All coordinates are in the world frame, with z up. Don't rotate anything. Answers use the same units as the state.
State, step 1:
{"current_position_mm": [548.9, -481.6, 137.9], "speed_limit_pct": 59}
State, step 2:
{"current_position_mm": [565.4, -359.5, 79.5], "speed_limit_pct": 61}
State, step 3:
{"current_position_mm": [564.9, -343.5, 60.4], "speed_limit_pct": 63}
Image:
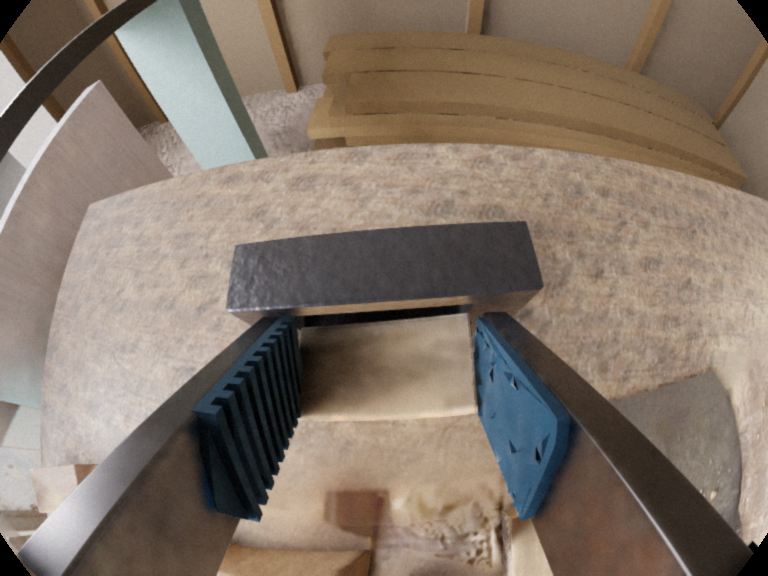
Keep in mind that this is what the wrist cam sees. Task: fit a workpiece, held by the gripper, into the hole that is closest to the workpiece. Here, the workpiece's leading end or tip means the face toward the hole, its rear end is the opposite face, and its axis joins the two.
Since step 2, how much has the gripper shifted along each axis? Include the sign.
[-0.5, 16.0, -19.1]
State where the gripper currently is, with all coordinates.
[564.9, -343.5, 60.4]
